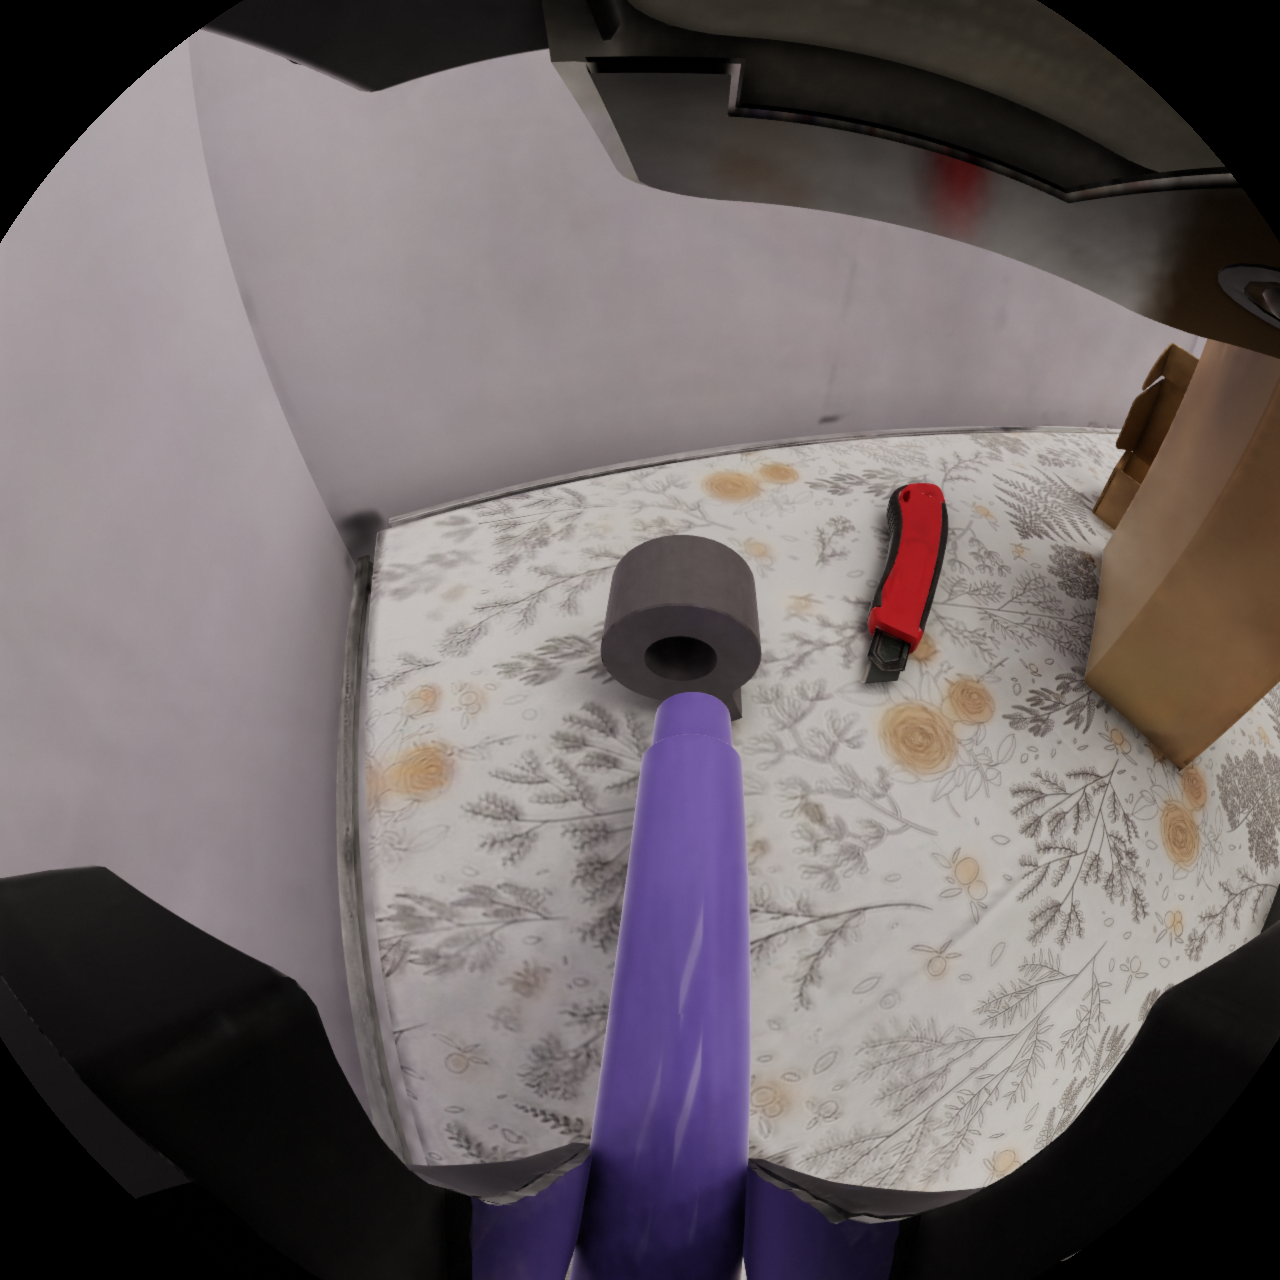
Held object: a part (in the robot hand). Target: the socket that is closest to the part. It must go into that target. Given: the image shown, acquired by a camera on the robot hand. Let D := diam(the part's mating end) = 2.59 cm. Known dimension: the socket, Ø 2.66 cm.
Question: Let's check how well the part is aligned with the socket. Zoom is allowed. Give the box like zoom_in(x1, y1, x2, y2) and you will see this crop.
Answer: zoom_in(440, 510, 930, 1000)
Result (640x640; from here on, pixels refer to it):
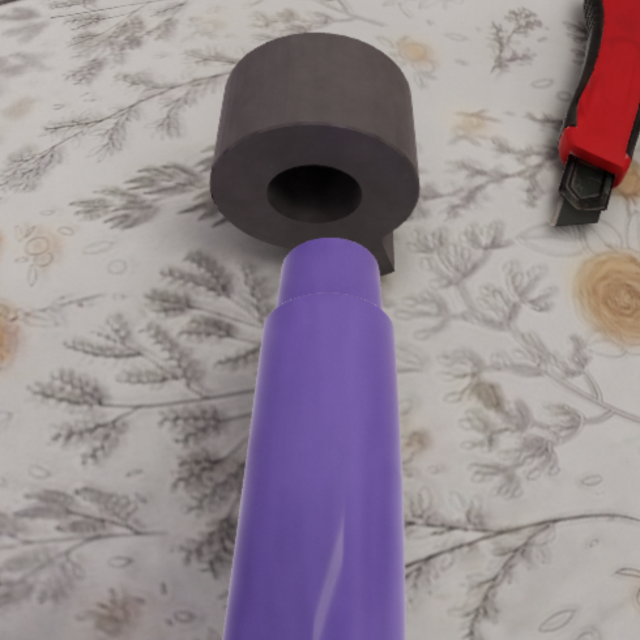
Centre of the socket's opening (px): (314, 195)
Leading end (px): (330, 269)
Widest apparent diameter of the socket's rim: 96 px
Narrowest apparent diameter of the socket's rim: 58 px
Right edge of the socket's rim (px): (362, 196)
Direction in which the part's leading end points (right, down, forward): [0.09, -0.64, 0.76]
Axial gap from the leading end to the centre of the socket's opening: 24.5 mm
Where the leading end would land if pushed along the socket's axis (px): (332, 192)
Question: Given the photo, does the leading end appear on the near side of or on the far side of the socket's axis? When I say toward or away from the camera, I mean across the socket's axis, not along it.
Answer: Near side
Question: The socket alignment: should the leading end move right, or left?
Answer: Left
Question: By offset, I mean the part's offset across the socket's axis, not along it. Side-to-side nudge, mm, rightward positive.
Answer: -4.9 mm
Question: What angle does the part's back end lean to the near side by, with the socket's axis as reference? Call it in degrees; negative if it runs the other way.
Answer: +11
